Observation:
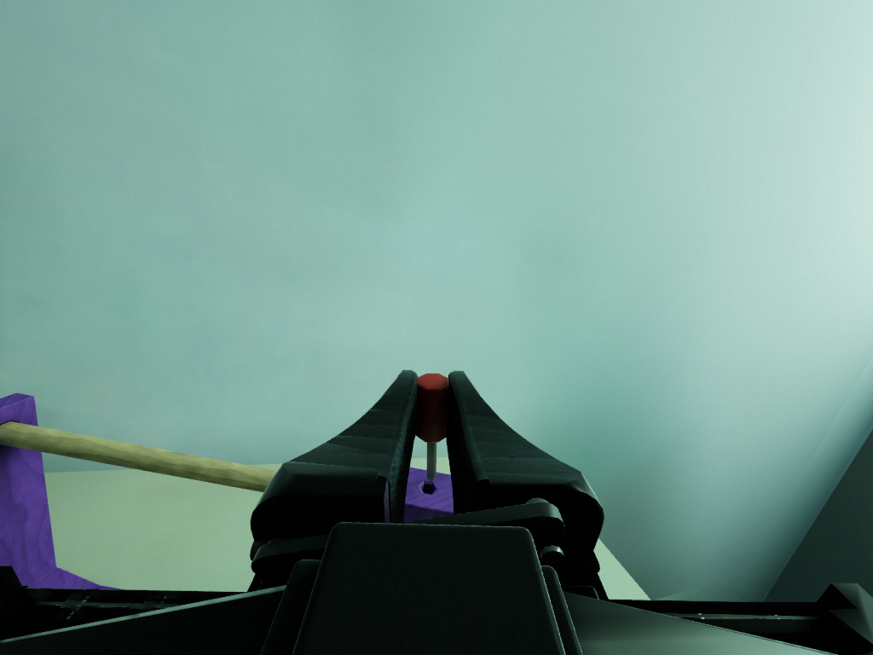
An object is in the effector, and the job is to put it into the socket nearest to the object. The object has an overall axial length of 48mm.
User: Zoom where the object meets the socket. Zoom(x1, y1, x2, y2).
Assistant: zoom(380, 400, 490, 510)
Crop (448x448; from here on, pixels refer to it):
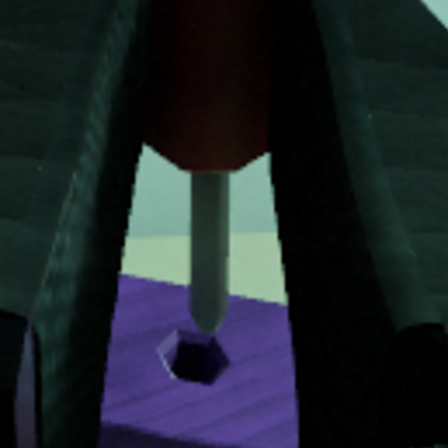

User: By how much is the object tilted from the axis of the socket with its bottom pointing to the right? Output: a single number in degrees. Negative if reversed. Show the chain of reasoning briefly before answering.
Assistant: Bottom at x=208, y=327
30 mm back along its center line: x=211, y=83
If it were straight, that would be at x=268, y=77
The difference has a component of 53.5 px to the left
At about 10.22 px/mm, that's 53.5 / 10.22 = 5.2 mm
Its tail end leans asin(5.2 / 30) = 10° that way, so its bottom points to the right
=> 10

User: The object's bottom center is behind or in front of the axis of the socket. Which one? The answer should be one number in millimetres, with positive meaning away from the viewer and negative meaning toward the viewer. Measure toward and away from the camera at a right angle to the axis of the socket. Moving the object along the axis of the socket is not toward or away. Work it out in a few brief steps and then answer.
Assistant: Bottom at x=208, y=327, socket at x=193, y=356
Gap along the axis ≈ 6.1 mm
Pushed straight in, it lands at x=196, y=374
Its miss has a component of 16.6 px toward the viewer
Scale that way ≈ 6.93 px/mm
Offset = 16.6 / 6.93 = 2.4 mm
=> -2.4

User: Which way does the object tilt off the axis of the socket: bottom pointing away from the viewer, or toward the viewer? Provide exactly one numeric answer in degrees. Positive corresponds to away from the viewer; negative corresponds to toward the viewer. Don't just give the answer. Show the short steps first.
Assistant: If it were straight, the object would be seen about 50° from end-on
It's seen about 45° from end-on
Its tail end leans 50 - 45 = 5° toward the viewer, so its bottom points away from the viewer
=> 5

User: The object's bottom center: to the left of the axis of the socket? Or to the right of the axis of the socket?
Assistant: Right
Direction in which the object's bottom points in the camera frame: [-0.02, 0.95, 0.32]
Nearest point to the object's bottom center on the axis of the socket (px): x=204, y=309
